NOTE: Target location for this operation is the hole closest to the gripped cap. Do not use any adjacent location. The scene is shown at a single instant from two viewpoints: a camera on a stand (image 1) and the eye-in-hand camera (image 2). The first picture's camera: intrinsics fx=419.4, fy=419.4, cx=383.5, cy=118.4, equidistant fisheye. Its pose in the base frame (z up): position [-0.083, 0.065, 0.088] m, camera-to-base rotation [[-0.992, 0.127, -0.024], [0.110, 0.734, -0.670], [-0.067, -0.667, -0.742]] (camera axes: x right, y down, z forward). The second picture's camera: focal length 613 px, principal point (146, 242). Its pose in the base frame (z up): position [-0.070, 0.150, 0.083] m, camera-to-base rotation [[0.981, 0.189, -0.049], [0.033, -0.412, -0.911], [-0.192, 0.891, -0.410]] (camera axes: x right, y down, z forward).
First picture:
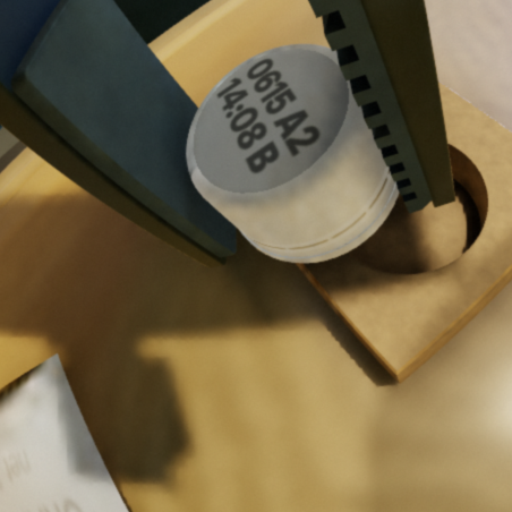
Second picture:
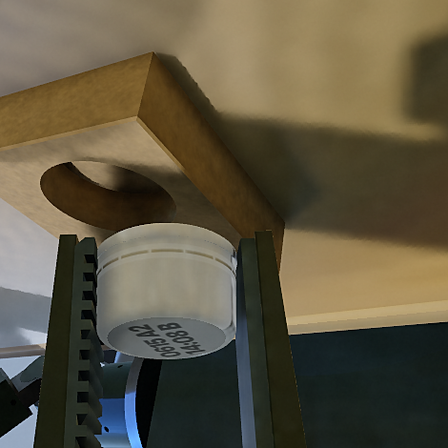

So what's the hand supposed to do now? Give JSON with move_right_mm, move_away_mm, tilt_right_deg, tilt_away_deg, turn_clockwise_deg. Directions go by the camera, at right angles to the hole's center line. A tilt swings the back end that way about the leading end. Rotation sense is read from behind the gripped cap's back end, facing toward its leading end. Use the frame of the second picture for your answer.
{"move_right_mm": -15.8, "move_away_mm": 2.1, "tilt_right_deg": -10, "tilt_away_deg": 6, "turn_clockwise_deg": 0}
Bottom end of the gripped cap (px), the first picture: (315, 178)
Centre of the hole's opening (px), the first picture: (406, 197)
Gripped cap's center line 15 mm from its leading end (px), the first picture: (279, 131)
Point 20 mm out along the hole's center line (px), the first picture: (403, 133)
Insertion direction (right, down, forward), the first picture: [0.07, 0.67, 0.74]
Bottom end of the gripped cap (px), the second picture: (165, 256)
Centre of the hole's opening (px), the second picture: (108, 200)
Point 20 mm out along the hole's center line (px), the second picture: (88, 277)
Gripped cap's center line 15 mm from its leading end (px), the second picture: (165, 319)
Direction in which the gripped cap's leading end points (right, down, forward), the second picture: [0.01, -0.87, 0.49]
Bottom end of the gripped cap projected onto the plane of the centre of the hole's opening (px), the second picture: (174, 211)
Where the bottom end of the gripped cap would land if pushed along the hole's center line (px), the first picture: (327, 211)
